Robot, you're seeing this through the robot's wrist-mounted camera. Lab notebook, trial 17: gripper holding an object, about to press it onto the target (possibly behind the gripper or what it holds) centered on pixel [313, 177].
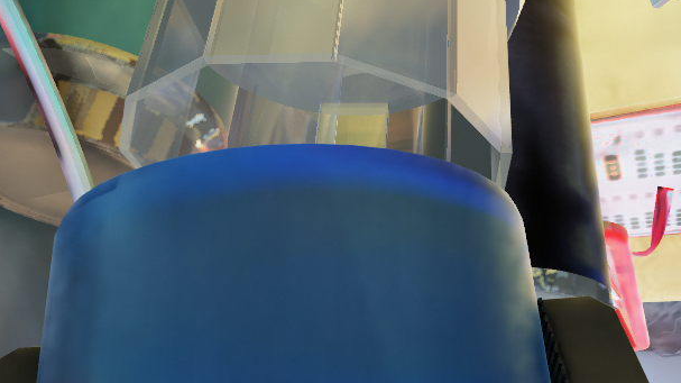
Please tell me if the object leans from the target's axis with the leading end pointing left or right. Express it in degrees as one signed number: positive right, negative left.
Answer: -9
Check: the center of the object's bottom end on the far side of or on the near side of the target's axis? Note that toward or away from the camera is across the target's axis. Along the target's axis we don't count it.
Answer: far side
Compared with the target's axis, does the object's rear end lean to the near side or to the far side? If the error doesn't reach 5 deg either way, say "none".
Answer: none
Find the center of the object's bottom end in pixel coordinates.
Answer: (296, 249)
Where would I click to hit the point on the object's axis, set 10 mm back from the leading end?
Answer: (298, 318)
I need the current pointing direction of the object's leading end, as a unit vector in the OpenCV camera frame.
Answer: [-0.06, -0.90, 0.43]
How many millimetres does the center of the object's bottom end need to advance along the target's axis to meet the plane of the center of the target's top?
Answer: 10.3 mm
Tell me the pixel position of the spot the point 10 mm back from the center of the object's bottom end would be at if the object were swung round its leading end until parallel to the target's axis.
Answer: (286, 317)
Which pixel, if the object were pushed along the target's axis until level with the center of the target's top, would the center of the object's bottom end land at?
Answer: (305, 185)
